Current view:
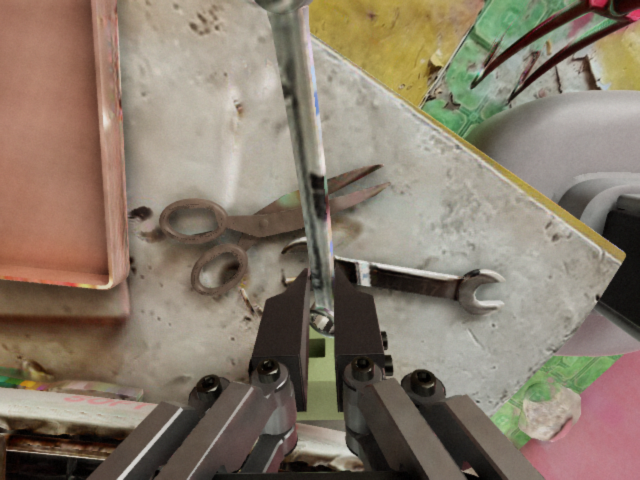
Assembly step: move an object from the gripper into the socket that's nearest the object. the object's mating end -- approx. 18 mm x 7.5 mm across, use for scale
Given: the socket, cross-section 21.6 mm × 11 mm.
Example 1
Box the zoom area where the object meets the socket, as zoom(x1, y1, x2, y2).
zoom(200, 160, 420, 380)
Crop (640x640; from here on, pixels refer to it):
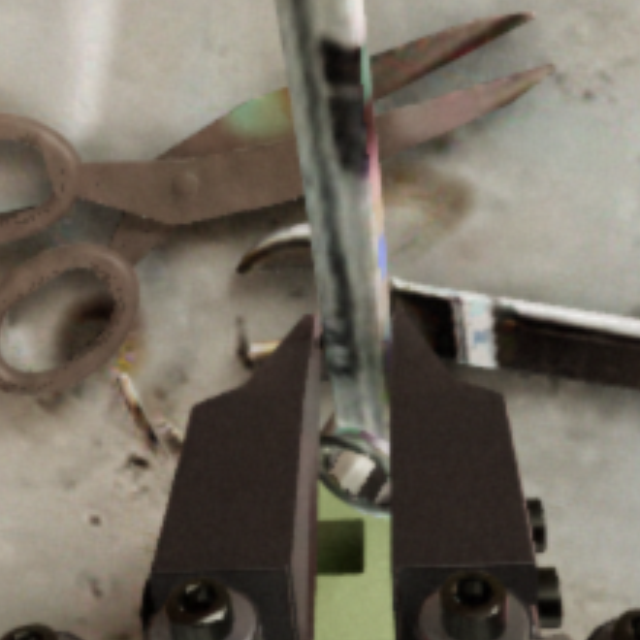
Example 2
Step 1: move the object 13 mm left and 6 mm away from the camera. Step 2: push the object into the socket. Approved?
Not yet. Turn the object 27° counterclockwise, as seen from its back end. Then make that move, and push it straight in.
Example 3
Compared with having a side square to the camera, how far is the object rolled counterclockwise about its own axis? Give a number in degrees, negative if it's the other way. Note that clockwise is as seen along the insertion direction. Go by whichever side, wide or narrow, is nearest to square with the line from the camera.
-33
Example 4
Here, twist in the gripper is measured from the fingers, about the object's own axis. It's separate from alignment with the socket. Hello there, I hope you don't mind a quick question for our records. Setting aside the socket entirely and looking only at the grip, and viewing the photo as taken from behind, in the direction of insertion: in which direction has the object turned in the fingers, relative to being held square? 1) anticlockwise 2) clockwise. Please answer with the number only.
2
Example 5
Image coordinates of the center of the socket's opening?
(303, 547)
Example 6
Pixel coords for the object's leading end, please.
(375, 496)
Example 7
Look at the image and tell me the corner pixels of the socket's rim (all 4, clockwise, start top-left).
(244, 522), (364, 518), (364, 574), (238, 577)
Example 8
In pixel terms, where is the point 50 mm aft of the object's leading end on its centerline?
(341, 251)
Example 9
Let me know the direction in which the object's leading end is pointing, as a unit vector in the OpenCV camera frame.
[0.10, 0.78, 0.61]
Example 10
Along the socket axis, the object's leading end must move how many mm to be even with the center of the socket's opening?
20 mm
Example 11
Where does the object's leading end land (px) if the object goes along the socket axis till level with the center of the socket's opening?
(381, 567)
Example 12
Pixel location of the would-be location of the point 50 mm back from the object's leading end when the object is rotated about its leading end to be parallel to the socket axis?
(354, 255)
